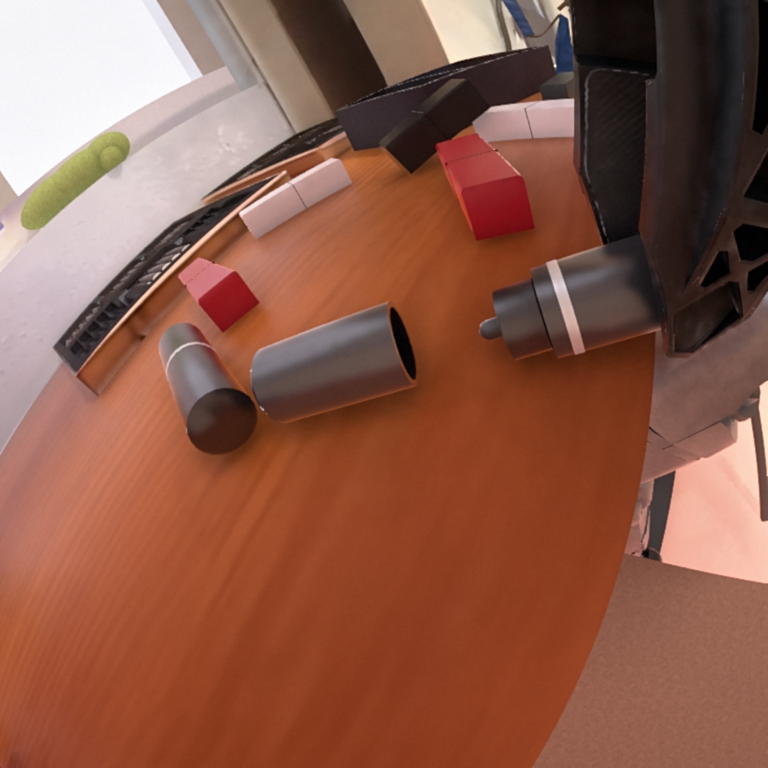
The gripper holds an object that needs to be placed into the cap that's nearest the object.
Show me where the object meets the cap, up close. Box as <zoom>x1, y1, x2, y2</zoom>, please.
<zoom>290, 120, 680, 510</zoom>
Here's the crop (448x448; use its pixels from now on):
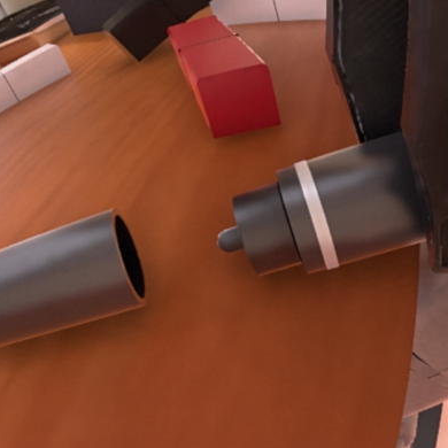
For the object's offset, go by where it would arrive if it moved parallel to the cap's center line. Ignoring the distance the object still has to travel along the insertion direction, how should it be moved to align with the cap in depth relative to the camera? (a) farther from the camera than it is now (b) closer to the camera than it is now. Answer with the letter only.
b
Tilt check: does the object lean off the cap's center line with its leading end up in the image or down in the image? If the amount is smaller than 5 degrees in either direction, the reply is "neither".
neither
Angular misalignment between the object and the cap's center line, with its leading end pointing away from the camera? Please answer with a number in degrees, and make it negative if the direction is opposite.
14
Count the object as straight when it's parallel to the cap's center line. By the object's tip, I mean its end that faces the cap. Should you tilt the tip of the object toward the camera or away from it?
toward
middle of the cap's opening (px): (130, 256)
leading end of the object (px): (217, 245)
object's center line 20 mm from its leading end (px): (310, 216)
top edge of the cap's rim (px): (117, 214)
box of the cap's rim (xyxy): [113, 214, 145, 299]
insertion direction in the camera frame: [-0.92, 0.27, 0.27]
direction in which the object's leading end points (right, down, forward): [-0.83, 0.24, 0.50]
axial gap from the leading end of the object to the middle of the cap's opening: 1.78 cm
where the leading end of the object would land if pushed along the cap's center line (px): (136, 269)
